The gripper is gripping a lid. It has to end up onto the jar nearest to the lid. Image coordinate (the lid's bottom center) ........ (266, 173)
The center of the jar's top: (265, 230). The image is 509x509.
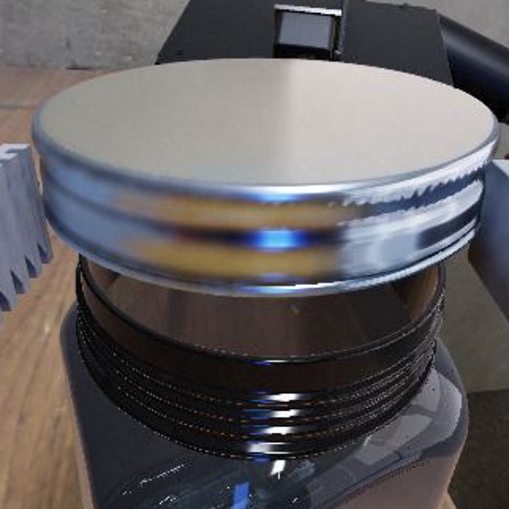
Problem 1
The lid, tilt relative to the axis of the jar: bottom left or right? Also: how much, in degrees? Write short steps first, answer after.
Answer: Bottom at (266, 173)
10 mm back along its center line: (267, 126)
If it were straight, that would be at (270, 126)
The difference has a component of 3.4 px left
At about 5.14 px/mm, that's 3.4 / 5.14 = 0.7 mm
Its top leans asin(0.7 / 10) = 4° that way, so its bottom points right
Answer: 4° right
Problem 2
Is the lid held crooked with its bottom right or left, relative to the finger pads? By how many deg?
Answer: 0°
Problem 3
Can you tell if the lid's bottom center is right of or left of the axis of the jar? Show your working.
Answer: Bottom at (266, 173), jar at (265, 230)
Gap along the axis ≈ 13.8 mm
Pushed straight on, it lands at (262, 231)
Its miss has a component of 3.2 px left
Scale that way ≈ 4.6 px/mm
Offset = 3.2 / 4.6 = 0.7 mm
Answer: Left
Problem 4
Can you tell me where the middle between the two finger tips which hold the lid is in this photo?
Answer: (260, 206)
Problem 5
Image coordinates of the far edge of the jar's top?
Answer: (270, 163)
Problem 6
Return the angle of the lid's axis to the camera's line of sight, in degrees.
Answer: 66
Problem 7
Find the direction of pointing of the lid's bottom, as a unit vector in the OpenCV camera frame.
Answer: [-0.01, 0.90, 0.43]
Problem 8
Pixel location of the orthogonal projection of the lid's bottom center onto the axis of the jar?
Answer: (270, 171)
